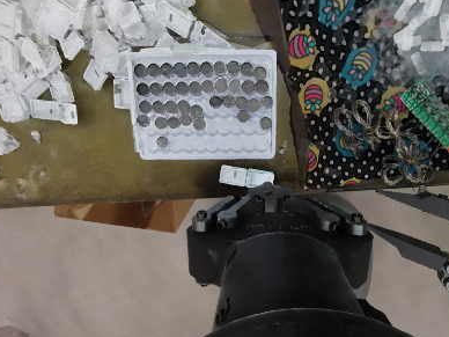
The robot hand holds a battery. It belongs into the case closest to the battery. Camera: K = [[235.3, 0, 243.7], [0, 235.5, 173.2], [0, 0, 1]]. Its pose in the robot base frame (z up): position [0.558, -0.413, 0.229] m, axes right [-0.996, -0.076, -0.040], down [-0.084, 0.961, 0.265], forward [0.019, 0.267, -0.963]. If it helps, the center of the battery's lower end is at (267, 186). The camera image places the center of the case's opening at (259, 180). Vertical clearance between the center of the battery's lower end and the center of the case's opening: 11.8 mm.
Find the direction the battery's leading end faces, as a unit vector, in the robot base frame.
[0.00, -0.13, -0.99]
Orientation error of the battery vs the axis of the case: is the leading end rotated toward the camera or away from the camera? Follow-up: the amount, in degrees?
Hard to tell from this view: somewhere between 61° toward and 21° away. A closer look or another angle would help.
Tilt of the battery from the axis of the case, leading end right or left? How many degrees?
Hard to tell from this view: probably between 9° left and 73° right. A closer look or another angle would help.
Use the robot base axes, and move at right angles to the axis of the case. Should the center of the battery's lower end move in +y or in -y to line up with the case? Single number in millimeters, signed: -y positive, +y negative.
1
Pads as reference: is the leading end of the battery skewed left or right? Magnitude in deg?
Unclear from this view: somewhere between 10° left and 75° right. I'd look again from closer, or from another side.
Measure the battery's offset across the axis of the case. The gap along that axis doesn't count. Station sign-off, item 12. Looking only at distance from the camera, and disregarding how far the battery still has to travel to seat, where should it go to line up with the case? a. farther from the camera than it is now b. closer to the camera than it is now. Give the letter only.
b
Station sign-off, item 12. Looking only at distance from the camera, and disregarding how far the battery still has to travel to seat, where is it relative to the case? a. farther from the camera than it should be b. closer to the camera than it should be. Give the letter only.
a
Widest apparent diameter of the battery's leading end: 12 px
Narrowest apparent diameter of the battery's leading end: 10 px
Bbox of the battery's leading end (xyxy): [261, 180, 273, 191]
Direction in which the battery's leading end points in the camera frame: [0.05, -0.39, 0.92]
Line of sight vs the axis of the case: 17°
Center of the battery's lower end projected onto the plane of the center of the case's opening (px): (266, 182)
